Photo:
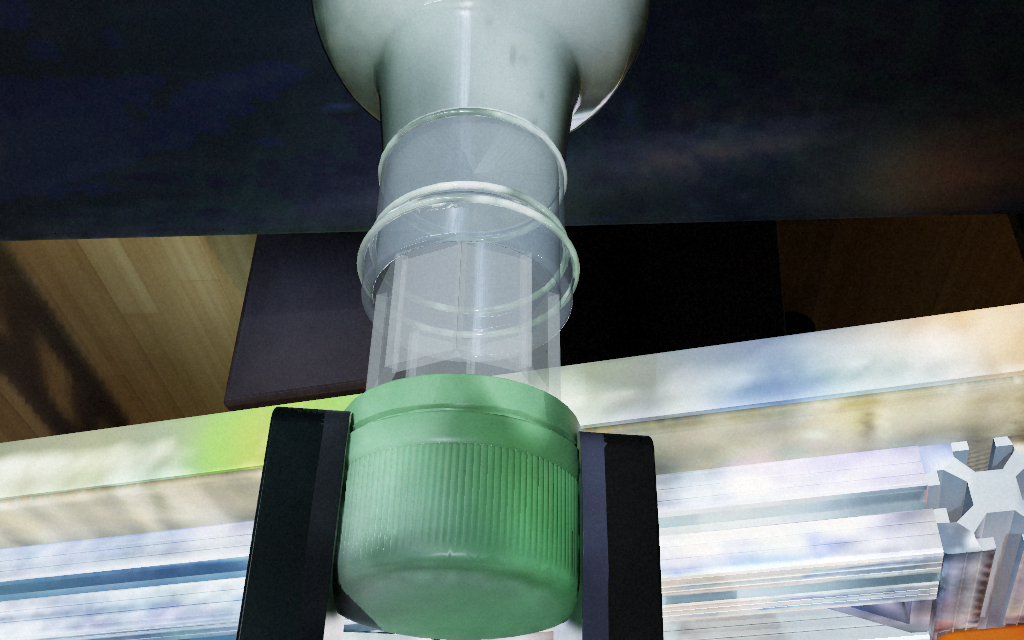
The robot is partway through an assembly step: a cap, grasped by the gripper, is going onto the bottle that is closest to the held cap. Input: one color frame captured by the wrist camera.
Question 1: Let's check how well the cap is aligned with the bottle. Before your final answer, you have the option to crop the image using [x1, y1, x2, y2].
[340, 240, 740, 640]
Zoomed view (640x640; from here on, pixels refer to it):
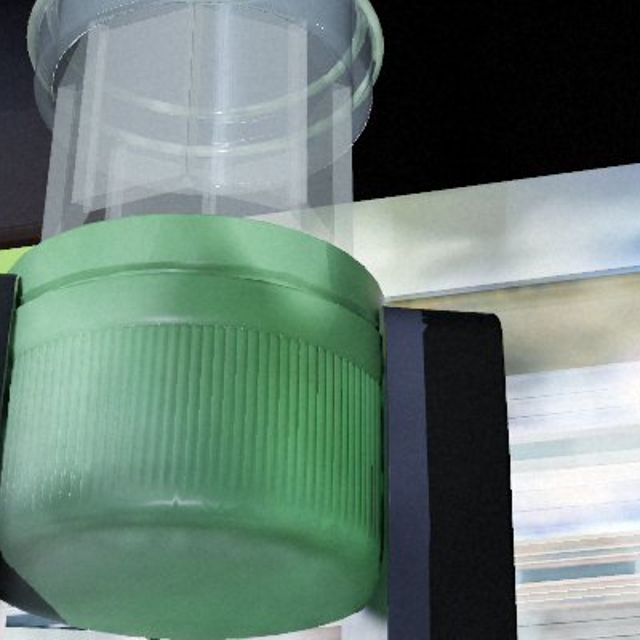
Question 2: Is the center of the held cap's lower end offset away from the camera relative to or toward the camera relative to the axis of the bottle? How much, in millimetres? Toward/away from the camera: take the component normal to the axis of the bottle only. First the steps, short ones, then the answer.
Leading end at (193,304), bottle at (195,264)
Gap along the axis ≈ 3.0 mm
Pushed straight on, it lands at (195,266)
Its miss has a component of 1.7 px away from the camera
Scale that way ≈ 8.02 px/mm
Offset = 1.7 / 8.02 = 0.2 mm
So: away, 0.2 mm
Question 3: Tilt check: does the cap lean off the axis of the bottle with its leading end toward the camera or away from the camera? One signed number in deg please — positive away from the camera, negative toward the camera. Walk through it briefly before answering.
If it were straight, the cap would be seen about 59° from end-on
It's seen about 64° from end-on
Its rear end leans 64 - 59 = 5° away from the camera, so its leading end points toward the camera
So: -5
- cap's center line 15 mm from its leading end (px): (183,527)
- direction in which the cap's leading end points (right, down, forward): [0.01, -0.85, 0.53]
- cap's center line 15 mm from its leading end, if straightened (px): (183,520)
